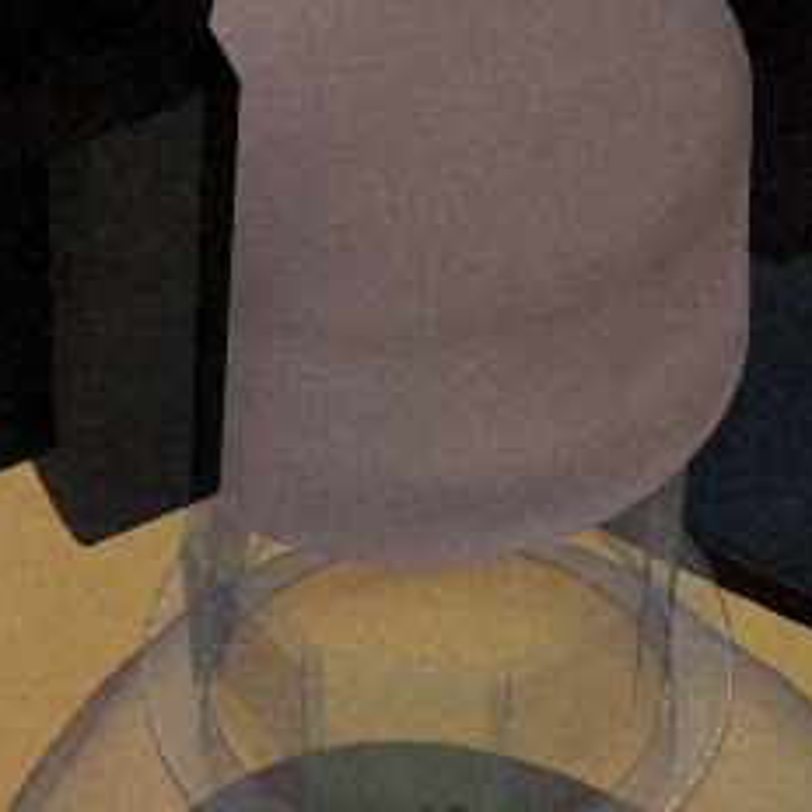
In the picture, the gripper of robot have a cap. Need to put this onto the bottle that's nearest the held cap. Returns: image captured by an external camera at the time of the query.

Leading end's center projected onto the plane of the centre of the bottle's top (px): x=425, y=414
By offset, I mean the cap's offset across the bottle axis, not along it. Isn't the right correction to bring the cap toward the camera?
Yes
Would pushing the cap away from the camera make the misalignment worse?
Yes
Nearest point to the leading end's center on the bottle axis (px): x=435, y=396
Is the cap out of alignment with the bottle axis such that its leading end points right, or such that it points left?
Right
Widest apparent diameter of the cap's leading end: 640 px
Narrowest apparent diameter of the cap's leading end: 455 px
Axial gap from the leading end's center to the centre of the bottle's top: 7 mm
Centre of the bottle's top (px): x=434, y=482
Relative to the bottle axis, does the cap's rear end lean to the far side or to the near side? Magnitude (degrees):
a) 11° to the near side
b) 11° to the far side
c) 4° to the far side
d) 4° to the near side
c
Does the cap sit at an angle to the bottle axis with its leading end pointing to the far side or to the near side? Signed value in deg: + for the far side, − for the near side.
-4
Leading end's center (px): x=425, y=327
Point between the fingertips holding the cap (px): x=414, y=162
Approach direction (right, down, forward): [0.06, 0.57, 0.82]
